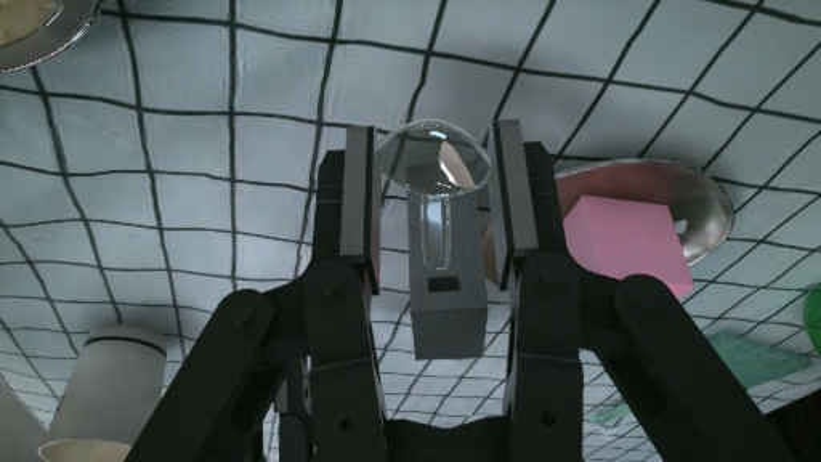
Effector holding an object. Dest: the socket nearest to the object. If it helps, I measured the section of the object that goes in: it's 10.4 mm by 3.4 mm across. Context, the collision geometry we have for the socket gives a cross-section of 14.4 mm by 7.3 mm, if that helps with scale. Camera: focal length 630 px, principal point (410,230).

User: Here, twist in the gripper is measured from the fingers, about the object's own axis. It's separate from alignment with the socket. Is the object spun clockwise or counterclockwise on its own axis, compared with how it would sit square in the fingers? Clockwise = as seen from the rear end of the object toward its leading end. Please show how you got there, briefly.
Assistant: Across its leading end, its midline runs from (428,264) to (445,266)
Square in the fingers, that would run from (427,266) to (445,265)
So it's rolled about 8° clockwise
Answer: clockwise
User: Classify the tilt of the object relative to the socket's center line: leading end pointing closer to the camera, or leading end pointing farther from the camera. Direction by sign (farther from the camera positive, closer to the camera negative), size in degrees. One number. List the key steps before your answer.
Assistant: If it were straight, the object would be seen about 31° from end-on
It's seen about 16° from end-on
Its rear end leans 31 - 16 = 15° closer to the camera, so its leading end points farther from the camera
Answer: +15
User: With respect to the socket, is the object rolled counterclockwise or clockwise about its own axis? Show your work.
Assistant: Across its leading end, its midline runs from (428,264) to (445,266)
Matched to the socket, that would run from (428,266) to (445,265)
So it's rolled about 9° clockwise
Answer: clockwise
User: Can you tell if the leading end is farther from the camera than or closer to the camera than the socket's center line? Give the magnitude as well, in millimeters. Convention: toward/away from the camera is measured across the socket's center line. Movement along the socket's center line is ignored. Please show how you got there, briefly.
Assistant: Leading end at (436,265), socket at (443,283)
Gap along the axis ≈ 5.5 mm
Pushed straight in, it lands at (436,272)
Its miss has a component of 11.8 px farther from the camera
Scale that way ≈ 2.04 px/mm
Offset = 11.8 / 2.04 = 5.8 mm
Answer: 5.8 mm farther
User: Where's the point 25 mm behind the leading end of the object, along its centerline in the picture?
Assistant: (436,248)
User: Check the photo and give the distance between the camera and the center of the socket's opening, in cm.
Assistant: 26.9 cm
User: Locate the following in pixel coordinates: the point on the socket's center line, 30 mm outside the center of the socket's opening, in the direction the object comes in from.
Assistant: (443,245)
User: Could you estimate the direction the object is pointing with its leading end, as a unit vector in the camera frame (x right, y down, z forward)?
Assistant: [0.04, 0.32, 0.95]
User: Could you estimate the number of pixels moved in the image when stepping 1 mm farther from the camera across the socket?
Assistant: 2.1
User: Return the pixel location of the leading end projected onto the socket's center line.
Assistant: (443,277)
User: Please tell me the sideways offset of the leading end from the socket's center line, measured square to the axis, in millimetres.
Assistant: 6.4
